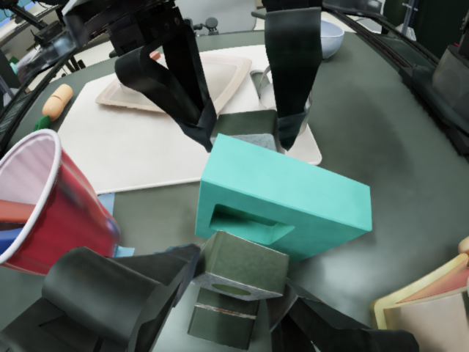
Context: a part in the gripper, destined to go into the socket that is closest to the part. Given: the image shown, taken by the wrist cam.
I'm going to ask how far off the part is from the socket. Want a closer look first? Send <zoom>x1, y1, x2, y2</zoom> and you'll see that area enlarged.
<zoom>180, 160, 350, 330</zoom>
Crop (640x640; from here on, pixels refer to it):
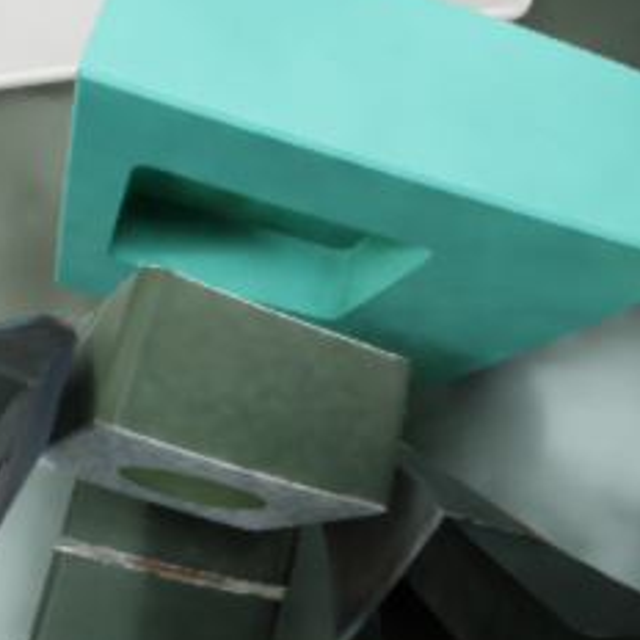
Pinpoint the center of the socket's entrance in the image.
x=251, y=256
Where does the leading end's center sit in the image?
x=227, y=343
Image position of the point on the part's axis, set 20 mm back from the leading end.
x=192, y=481
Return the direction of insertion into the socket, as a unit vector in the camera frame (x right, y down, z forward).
[0.24, -0.82, 0.53]
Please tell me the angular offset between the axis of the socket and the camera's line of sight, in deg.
70°
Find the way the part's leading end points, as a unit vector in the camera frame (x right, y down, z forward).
[0.23, -0.74, 0.63]
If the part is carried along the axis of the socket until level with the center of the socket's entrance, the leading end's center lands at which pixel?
x=248, y=255
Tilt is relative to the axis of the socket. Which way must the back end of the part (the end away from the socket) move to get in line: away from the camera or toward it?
Away from the camera
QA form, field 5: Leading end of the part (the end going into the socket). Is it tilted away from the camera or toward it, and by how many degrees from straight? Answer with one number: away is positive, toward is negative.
7°
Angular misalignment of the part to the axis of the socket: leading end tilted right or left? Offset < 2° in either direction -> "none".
none
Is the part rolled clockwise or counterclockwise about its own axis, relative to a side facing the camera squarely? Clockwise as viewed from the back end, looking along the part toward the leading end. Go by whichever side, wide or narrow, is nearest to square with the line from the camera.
Clockwise
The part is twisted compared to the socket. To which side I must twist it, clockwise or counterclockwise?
Counterclockwise
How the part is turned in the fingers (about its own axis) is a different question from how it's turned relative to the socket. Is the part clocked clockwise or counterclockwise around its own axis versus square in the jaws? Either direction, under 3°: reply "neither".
Clockwise
